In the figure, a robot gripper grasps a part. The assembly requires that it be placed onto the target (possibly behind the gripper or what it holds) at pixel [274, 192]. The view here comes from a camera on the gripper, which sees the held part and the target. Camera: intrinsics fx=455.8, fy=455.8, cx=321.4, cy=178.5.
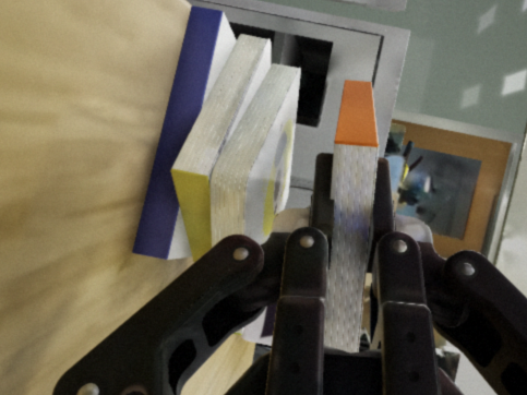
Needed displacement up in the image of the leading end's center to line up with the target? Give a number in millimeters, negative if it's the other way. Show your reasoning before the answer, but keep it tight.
Leading end at (331, 201), target at (274, 192)
Gap along the axis ≈ 27.9 mm
Pushed straight on, it lands at (270, 189)
Its miss has a component of 1.6 px up in the image
Scale that way ≈ 2.17 px/mm
Offset = 1.6 / 2.17 = 0.7 mm
So: -0.7

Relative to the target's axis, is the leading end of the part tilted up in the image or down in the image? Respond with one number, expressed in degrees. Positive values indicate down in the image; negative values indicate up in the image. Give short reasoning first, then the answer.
Leading end at (331, 201)
10 mm back along its center line: (354, 203)
If it were straight, that would be at (354, 205)
The difference has a component of 2.5 px up in the image
At about 2.26 px/mm, that's 2.5 / 2.26 = 1.1 mm
Its rear end leans asin(1.1 / 10) = 6° that way, so its leading end points down in the image
So: 6

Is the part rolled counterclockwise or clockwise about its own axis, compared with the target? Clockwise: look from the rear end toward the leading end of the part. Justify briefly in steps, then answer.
Across its leading end, its midline runs from (326, 284) to (337, 102)
Matched to the target, that would run from (328, 268) to (336, 113)
So it's rolled about 15° clockwise
So: Clockwise

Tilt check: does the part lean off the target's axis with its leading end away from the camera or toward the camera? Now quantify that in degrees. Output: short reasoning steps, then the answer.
If it were straight, the part would be seen about 90° from end-on
It's seen about 88° from end-on
Its rear end leans 90 - 88 = 2° toward the camera, so its leading end points away from the camera
So: Away, 2°
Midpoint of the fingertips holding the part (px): (350, 174)
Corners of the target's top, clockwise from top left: (301, 62), (288, 195), (243, 336), (247, 184)
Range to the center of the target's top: 21.9 cm
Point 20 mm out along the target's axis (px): (315, 199)
